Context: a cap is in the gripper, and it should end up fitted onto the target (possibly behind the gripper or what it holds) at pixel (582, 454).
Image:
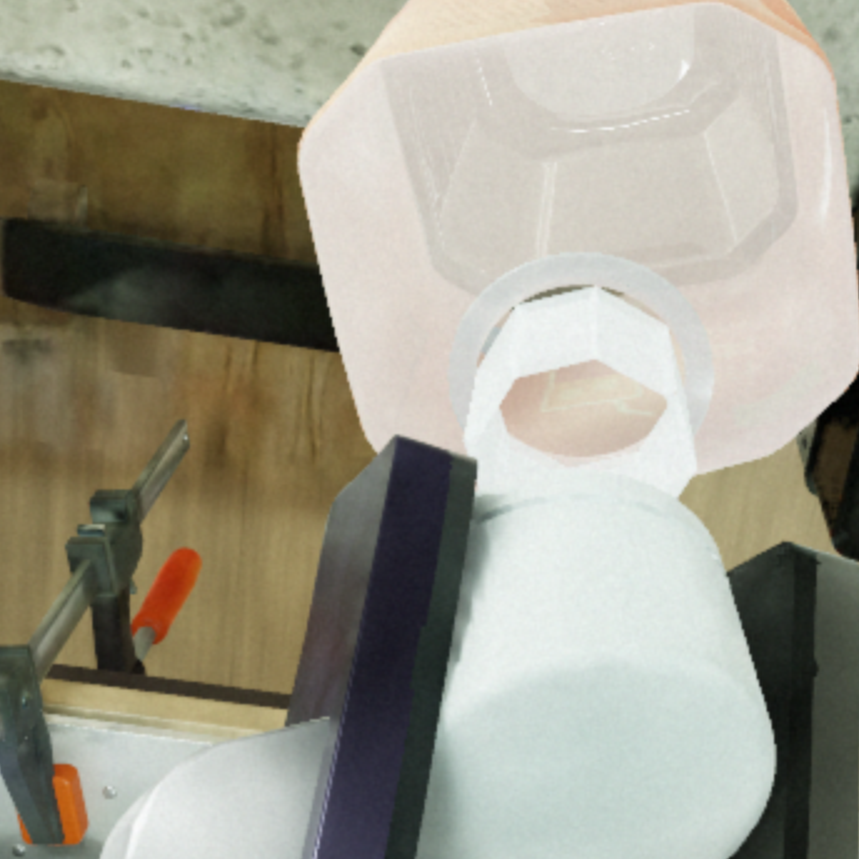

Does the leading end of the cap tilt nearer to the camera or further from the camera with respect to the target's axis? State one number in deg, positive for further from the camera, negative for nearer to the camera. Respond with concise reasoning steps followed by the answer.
Leading end at (556, 609)
20 mm back along its center line: (585, 771)
If it were straight, that would be at (548, 752)
The difference has a component of 20.7 px further from the camera
At about 10.23 px/mm, that's 20.7 / 10.23 = 2.0 mm
Its back end leans asin(2.0 / 20) = 6° that way, so its leading end points nearer to the camera
Answer: -6

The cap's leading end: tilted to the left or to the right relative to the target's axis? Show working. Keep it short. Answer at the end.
Leading end at (556, 609)
20 mm back along its center line: (585, 771)
If it were straight, that would be at (548, 752)
The difference has a component of 38.8 px to the right
At about 12.62 px/mm, that's 38.8 / 12.62 = 3.1 mm
Its back end leans asin(3.1 / 20) = 9° that way, so its leading end points to the left
Answer: left

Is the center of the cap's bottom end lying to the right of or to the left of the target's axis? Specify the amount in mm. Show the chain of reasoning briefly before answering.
Leading end at (556, 609), target at (582, 454)
Gap along the axis ≈ 30.8 mm
Pushed straight on, it lands at (564, 455)
Its miss has a component of 17.6 px to the left
Scale that way ≈ 8.83 px/mm
Offset = 17.6 / 8.83 = 2.0 mm
Answer: left, 2.0 mm

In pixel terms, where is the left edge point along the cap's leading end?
(380, 620)

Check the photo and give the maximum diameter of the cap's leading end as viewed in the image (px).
346 px

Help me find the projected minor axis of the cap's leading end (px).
263 px

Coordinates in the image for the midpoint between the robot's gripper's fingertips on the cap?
(596, 520)

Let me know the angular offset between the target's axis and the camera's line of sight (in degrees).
27 deg

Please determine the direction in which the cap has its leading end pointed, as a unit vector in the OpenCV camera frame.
[-0.15, -0.46, 0.87]
